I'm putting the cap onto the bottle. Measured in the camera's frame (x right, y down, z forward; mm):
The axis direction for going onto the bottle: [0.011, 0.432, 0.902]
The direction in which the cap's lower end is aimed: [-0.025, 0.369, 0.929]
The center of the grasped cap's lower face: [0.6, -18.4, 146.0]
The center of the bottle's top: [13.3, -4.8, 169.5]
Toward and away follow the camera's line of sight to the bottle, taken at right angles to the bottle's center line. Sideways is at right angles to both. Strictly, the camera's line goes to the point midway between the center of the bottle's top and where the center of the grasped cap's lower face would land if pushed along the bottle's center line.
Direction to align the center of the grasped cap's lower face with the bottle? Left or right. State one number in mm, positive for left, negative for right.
-12.5

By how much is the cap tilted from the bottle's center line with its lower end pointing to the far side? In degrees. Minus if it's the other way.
4

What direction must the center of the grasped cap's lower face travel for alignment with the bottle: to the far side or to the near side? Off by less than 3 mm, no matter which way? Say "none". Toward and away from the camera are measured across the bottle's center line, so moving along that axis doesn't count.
none

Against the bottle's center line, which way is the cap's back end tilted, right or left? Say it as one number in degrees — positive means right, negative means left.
2
